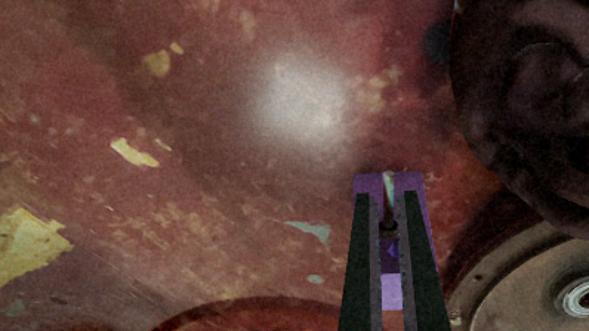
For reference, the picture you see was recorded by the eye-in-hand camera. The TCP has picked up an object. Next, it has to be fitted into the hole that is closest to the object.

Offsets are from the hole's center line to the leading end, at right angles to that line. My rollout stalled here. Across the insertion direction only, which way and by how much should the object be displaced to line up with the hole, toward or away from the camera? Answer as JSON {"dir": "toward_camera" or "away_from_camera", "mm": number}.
{"dir": "away_from_camera", "mm": 5.9}

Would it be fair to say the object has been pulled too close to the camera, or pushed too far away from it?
pulled

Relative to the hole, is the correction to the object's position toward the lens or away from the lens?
Away from the lens

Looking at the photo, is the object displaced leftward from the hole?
Yes

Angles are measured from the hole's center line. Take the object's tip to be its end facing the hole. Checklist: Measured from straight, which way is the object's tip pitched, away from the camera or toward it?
The tip is pitched 7° toward the camera.

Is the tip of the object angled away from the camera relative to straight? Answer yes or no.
no

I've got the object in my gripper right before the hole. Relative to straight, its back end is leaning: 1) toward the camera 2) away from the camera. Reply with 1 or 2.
2
